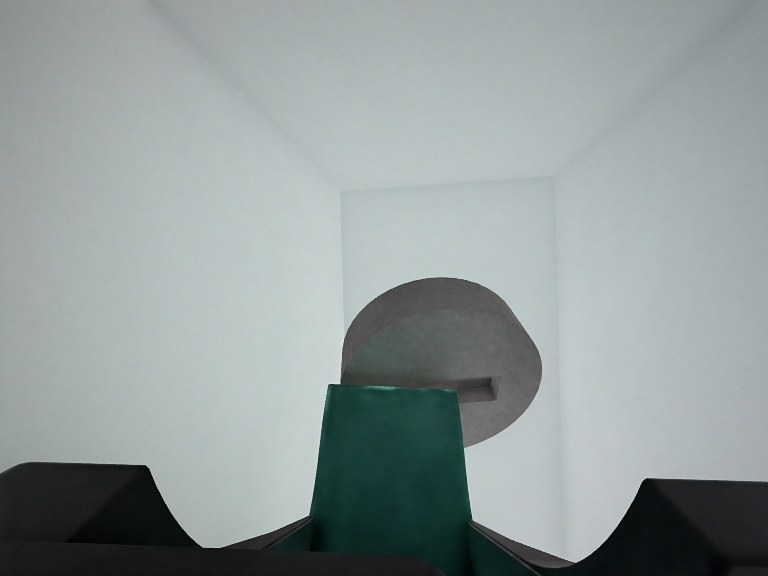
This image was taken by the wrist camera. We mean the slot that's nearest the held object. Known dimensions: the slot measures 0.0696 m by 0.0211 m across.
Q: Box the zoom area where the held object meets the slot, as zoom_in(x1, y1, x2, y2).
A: zoom_in(160, 126, 610, 576)
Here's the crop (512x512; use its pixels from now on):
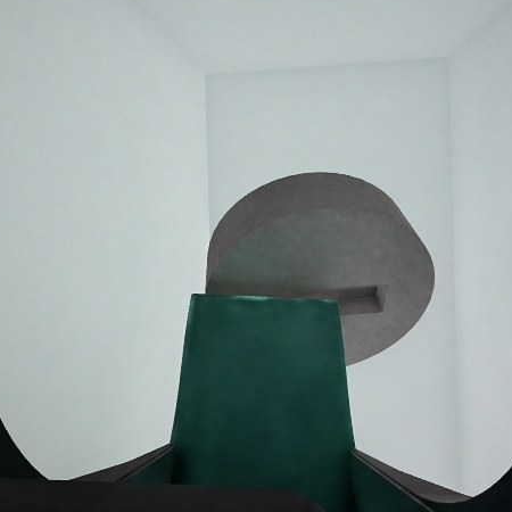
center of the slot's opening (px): (320, 303)
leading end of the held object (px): (263, 308)
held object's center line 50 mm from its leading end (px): (261, 423)
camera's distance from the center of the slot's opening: 21.1 cm
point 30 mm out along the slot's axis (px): (334, 355)
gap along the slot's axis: 9.6 mm
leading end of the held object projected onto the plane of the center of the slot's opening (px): (261, 293)
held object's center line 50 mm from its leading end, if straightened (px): (274, 414)
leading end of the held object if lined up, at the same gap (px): (324, 318)

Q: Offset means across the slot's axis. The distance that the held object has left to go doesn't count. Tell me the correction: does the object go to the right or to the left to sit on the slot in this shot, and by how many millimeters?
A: To the right, 28.4 millimeters

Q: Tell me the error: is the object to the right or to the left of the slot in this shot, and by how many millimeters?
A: To the left, 28.4 millimeters

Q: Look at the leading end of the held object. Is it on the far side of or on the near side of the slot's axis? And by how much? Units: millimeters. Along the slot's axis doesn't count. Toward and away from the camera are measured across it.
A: near side, 15.4 mm

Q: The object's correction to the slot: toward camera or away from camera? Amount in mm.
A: Away from camera, 15.4 mm.

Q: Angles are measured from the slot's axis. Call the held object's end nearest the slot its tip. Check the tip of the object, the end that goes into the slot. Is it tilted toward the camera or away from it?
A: Toward the camera

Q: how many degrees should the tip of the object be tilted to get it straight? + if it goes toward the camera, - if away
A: -6°

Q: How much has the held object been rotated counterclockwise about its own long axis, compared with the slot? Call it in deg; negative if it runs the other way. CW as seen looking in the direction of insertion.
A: -4
